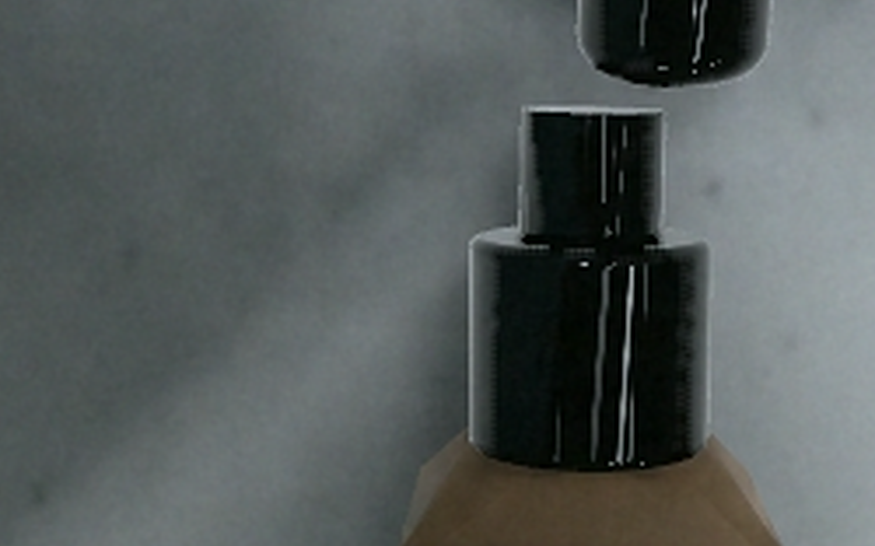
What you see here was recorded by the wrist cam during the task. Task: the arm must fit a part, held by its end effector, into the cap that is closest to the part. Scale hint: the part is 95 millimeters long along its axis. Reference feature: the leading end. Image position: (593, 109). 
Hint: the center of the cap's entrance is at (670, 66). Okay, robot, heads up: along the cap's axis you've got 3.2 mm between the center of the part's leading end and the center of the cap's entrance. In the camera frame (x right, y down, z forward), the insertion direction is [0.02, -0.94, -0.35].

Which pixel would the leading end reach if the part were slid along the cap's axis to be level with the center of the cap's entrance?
(594, 69)
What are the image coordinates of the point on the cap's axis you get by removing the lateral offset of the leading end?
(668, 105)
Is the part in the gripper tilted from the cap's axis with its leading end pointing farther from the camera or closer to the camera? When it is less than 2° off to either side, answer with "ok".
farther
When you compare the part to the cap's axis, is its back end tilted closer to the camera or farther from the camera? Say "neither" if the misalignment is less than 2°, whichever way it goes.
closer
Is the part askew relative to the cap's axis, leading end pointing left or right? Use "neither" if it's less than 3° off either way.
neither
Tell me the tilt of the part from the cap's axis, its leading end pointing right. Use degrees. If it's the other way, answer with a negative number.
-1
